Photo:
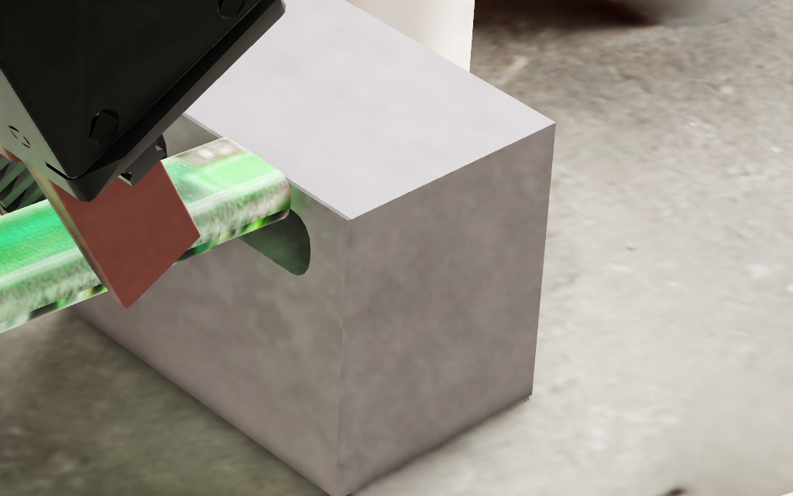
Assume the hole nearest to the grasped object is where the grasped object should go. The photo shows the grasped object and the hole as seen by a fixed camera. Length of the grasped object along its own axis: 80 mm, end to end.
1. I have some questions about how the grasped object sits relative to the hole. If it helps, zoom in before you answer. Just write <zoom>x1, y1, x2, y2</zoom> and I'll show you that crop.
<zoom>0, 0, 430, 430</zoom>
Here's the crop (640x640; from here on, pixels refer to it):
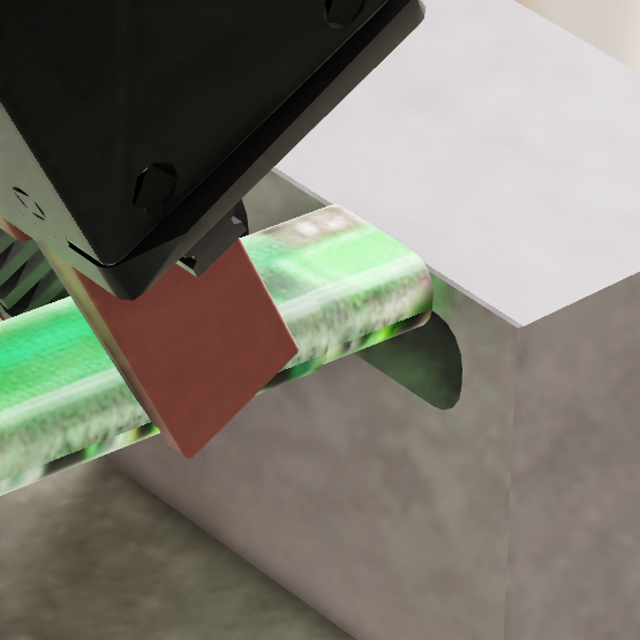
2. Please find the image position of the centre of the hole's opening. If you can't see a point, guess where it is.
[393, 333]
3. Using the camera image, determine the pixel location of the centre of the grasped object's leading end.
[375, 265]
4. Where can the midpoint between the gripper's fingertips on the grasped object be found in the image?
[149, 334]
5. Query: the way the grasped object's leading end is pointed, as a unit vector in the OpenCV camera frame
[0.73, -0.30, 0.62]
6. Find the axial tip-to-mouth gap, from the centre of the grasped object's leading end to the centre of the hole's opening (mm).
1.5 mm
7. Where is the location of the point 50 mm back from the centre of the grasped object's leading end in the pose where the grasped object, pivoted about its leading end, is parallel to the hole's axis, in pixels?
[60, 407]
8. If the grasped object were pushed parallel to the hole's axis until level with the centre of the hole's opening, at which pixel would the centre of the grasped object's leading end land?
[384, 261]
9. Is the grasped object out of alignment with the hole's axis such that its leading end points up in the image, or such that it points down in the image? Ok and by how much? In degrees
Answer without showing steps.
Down, 3°
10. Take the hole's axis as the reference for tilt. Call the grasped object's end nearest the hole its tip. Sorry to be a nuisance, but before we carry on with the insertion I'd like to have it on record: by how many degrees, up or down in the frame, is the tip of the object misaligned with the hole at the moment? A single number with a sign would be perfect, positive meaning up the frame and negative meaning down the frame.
-3°
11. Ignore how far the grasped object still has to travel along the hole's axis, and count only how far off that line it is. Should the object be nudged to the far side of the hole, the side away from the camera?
Yes
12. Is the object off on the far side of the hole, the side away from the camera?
No
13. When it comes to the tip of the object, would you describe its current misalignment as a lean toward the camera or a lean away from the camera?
Away
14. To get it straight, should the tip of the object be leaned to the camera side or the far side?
Lean it 2° to the camera side.
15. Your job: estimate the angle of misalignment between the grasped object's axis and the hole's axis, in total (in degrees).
4°
